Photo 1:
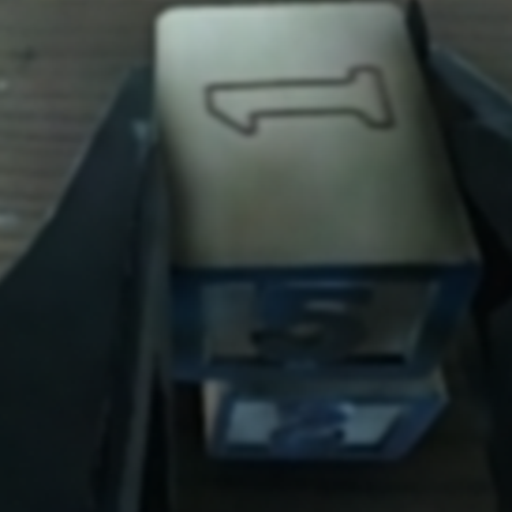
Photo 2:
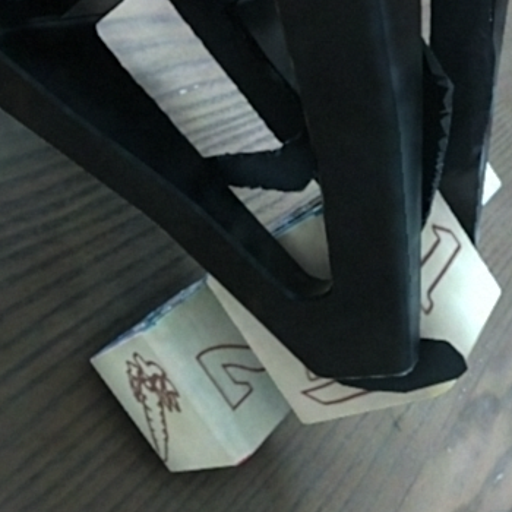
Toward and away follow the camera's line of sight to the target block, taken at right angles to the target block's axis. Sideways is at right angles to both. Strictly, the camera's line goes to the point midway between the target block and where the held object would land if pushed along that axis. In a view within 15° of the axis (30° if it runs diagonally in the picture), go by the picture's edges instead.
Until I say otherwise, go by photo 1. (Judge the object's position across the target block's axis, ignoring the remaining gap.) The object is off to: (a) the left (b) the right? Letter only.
a
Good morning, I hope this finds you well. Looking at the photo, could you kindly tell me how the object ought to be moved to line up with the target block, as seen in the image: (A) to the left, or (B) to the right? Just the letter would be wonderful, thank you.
B
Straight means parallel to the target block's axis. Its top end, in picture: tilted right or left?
left
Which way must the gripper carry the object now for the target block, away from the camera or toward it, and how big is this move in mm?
Away from the camera, 4.4 mm.
